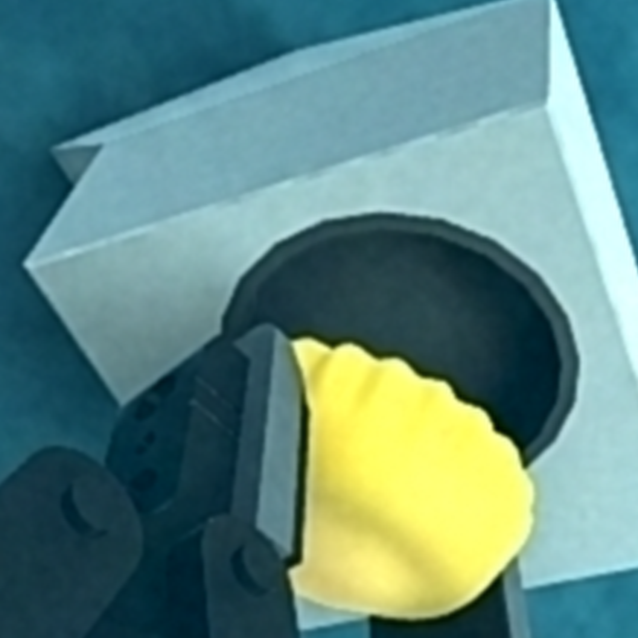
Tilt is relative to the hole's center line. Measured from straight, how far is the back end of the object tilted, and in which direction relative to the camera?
20°, away from the camera
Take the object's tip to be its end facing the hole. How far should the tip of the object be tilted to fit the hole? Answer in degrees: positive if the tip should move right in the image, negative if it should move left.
-13°
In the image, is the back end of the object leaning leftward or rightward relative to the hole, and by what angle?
Leftward, 13°
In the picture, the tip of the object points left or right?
right
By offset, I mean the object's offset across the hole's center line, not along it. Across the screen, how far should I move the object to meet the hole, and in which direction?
1.0 mm to the right
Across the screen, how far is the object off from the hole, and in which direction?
1.0 mm to the left
